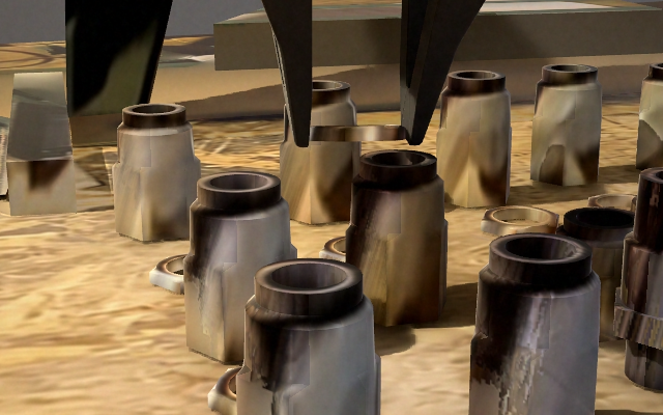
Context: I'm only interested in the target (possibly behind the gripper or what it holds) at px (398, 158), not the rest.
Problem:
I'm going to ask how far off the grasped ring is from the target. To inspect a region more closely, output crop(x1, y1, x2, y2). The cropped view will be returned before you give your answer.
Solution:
crop(220, 0, 530, 310)
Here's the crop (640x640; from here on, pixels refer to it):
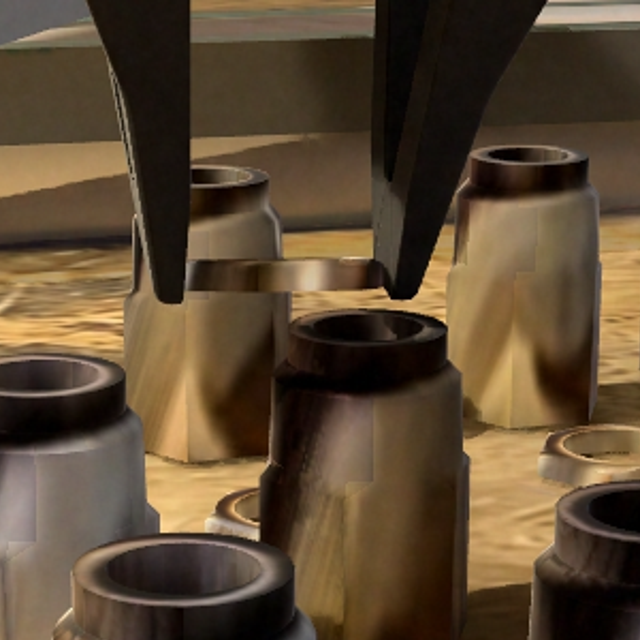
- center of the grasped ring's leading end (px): (282, 289)
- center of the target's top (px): (367, 327)
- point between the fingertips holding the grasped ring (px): (280, 287)
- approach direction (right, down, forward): [0.00, 0.96, 0.28]
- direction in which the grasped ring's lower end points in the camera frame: [0.01, 1.00, 0.08]
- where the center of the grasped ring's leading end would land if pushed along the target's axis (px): (282, 319)
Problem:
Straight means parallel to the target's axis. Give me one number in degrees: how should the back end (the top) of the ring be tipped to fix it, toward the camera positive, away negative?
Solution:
+12°
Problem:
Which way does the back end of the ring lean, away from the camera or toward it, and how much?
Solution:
Away from the camera, 12 degrees.
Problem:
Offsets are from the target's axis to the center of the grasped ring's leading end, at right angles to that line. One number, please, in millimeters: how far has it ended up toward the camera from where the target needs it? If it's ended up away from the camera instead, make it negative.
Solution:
-4 mm
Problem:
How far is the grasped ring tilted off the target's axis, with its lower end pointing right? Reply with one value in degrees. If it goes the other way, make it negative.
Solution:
1
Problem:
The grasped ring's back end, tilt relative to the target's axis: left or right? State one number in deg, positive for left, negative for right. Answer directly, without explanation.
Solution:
1
